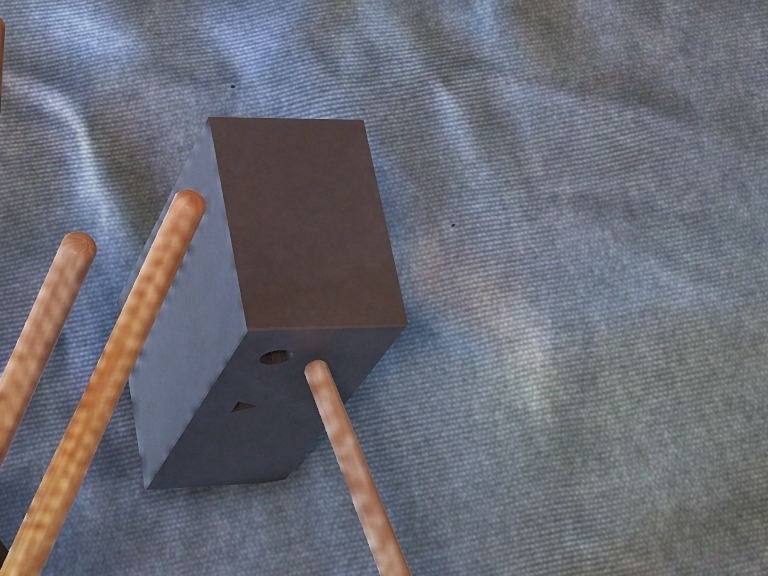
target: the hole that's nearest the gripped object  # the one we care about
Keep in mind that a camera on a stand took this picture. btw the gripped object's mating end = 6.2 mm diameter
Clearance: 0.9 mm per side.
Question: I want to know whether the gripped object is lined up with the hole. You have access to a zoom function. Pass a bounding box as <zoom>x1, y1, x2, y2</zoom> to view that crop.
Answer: <zoom>250, 310, 400, 460</zoom>
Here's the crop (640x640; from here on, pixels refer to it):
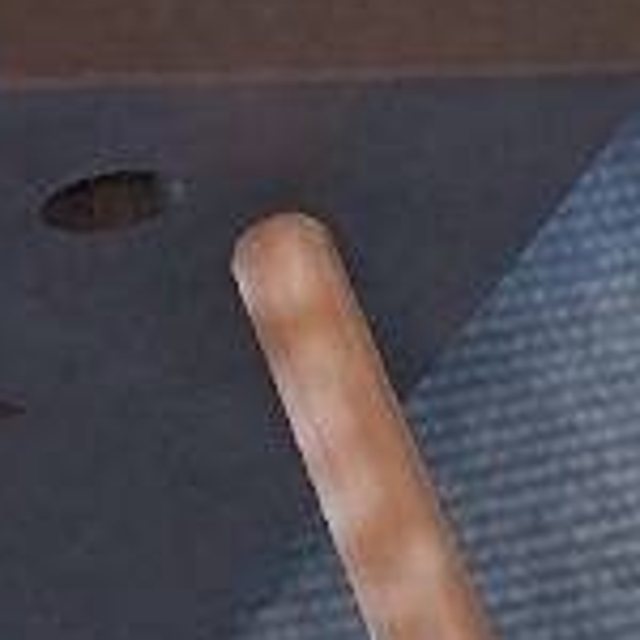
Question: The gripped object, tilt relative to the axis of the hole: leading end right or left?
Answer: Left
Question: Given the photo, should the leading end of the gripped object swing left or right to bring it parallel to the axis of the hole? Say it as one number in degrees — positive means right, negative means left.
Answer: 9
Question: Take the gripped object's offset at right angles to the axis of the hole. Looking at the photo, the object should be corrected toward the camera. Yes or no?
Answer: Yes
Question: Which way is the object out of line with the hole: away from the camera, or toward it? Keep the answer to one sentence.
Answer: It is out of line away from the camera.
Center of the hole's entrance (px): [110, 202]
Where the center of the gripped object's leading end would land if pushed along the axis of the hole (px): [266, 190]
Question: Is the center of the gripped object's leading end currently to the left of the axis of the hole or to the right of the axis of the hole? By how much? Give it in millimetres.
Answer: 8.6 mm right
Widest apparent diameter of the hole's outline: 146 px
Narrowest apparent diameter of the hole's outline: 57 px
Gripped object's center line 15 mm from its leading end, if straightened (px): [322, 481]
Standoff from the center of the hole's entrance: 2.6 mm
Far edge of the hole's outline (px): [116, 230]
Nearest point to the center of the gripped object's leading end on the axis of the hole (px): [118, 244]
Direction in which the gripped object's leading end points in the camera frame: [-0.33, -0.78, 0.53]
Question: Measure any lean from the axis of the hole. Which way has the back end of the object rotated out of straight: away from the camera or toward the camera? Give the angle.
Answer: Toward the camera, 9°
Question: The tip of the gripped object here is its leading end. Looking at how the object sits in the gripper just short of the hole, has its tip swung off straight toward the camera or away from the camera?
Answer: Its tip has swung 9° away from the camera.
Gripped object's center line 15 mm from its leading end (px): [359, 453]
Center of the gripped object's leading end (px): [274, 232]
